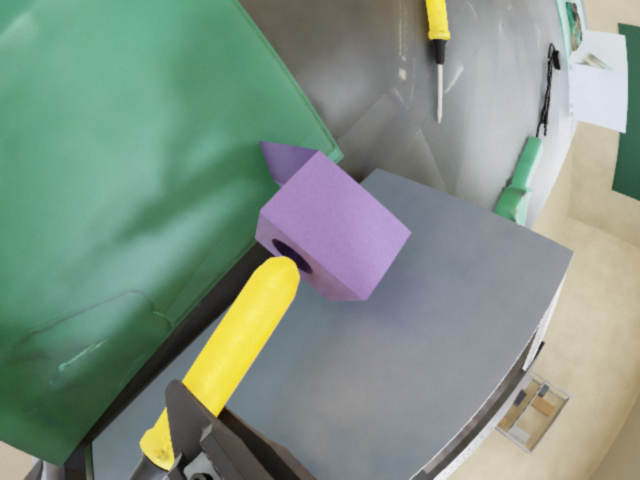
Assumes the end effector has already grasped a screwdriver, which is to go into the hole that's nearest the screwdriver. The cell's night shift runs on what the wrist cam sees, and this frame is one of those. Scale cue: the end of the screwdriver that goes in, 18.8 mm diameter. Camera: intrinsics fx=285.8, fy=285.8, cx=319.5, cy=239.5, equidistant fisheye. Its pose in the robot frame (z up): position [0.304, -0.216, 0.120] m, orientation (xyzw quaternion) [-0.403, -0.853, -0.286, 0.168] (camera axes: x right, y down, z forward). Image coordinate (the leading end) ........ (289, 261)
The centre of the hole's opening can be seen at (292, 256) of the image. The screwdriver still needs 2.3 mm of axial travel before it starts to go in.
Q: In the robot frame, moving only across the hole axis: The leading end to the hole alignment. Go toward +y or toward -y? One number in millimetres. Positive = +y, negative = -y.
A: -0.3
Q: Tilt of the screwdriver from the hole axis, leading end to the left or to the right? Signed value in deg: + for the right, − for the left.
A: -4.7
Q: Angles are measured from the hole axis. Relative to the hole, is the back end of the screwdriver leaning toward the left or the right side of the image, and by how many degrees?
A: Toward the right side, 4.7 degrees
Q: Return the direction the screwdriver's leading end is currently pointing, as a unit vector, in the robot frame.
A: [-0.91, 0.20, -0.36]
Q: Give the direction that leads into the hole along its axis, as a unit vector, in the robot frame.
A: [-0.96, 0.18, -0.20]
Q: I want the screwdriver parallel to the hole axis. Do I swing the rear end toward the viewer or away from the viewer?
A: away
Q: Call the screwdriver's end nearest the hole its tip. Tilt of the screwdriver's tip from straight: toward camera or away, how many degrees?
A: Away, 8.5°
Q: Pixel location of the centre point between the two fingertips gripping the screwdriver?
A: (186, 393)
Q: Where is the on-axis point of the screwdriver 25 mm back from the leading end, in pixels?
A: (255, 311)
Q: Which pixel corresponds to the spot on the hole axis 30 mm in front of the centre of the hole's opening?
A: (245, 313)
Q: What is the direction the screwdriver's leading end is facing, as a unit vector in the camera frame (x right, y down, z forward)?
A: [0.49, -0.74, 0.46]
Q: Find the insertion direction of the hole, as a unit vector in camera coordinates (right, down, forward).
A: [0.60, -0.73, 0.33]
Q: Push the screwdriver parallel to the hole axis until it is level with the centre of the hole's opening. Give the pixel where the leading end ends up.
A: (292, 257)
